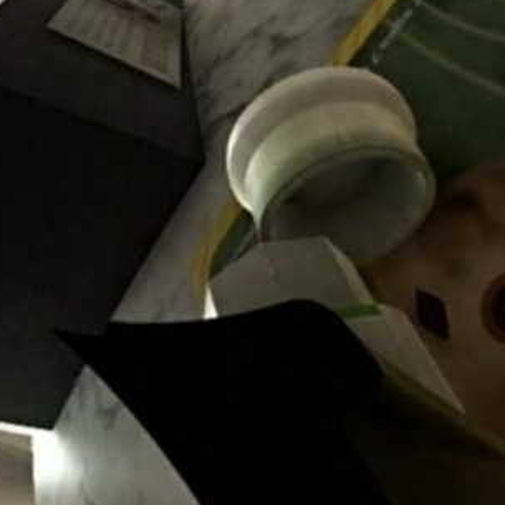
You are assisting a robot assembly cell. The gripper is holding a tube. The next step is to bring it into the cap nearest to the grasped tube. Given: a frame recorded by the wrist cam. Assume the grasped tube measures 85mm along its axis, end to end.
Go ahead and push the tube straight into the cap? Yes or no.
No. Swing the tube's back end 7° to the left and 3° further from the camera, pivoting on its leading end. Move the tube 14.1 mm to the right and 2.5 mm nearer to the camera. Then push it straight in.
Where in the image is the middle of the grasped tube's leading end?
[278, 291]
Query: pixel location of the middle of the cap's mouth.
[351, 218]
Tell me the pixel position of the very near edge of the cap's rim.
[339, 161]
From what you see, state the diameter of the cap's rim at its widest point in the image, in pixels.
164 px
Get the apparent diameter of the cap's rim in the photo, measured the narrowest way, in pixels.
99 px
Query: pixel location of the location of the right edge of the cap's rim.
[426, 192]
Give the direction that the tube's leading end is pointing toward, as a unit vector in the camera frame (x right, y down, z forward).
[-0.38, -0.65, 0.66]
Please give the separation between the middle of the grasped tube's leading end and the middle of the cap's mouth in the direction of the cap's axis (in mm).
6.7 mm
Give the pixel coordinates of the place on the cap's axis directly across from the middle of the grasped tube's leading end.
[365, 252]
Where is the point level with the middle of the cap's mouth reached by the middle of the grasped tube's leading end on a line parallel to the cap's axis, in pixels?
[268, 256]
